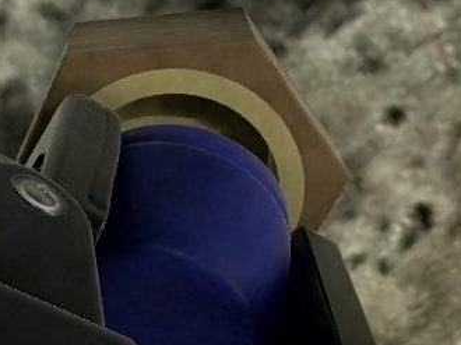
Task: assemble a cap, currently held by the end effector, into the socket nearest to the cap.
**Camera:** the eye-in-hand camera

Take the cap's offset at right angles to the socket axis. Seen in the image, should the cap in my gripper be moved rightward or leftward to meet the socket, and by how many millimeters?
Leftward, 1.0 mm

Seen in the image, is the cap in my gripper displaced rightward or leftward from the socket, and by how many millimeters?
Rightward, 1.0 mm

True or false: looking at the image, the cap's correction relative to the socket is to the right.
False

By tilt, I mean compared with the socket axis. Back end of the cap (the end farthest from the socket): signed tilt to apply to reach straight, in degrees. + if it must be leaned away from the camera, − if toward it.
-13°

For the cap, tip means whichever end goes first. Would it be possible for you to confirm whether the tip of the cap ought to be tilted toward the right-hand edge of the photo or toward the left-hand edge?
It ought to be tilted toward the left-hand edge.

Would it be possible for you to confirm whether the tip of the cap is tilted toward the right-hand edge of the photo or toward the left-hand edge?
It is tilted toward the right-hand edge.

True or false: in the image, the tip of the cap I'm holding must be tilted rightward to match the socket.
False

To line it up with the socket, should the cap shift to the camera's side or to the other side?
the other side

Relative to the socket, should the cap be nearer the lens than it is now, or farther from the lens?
Farther
